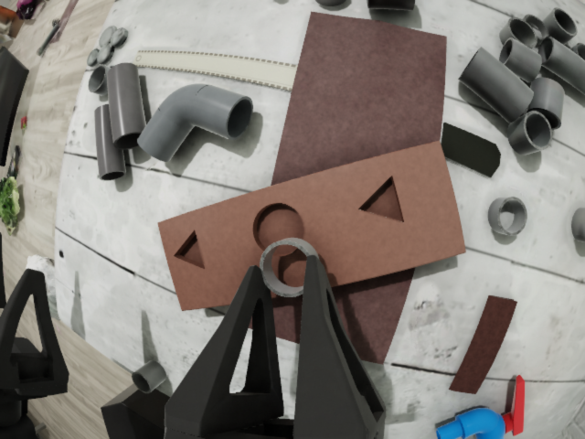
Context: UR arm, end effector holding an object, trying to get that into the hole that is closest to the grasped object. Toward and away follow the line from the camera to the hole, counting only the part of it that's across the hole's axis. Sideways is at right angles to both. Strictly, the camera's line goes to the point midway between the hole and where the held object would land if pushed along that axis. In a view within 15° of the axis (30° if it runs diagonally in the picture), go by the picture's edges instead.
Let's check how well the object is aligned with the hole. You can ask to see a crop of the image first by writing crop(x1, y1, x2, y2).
crop(180, 160, 390, 370)
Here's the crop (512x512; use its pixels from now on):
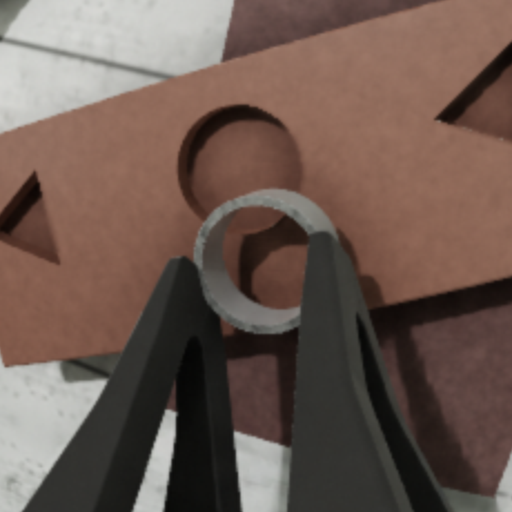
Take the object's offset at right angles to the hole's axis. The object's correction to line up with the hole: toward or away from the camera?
Away
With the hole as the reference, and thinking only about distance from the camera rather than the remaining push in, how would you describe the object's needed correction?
Further from the camera
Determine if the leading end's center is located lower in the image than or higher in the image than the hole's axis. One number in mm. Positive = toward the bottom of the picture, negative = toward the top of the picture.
19.7
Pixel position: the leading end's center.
[276, 254]
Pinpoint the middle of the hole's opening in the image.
[238, 170]
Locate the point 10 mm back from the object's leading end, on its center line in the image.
[260, 265]
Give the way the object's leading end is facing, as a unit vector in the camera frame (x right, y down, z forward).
[0.31, -0.06, 0.95]
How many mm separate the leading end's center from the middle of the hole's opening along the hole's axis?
11.2 mm
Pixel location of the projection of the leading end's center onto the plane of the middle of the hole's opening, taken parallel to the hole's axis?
[287, 243]
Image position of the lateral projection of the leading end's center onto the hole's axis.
[223, 175]
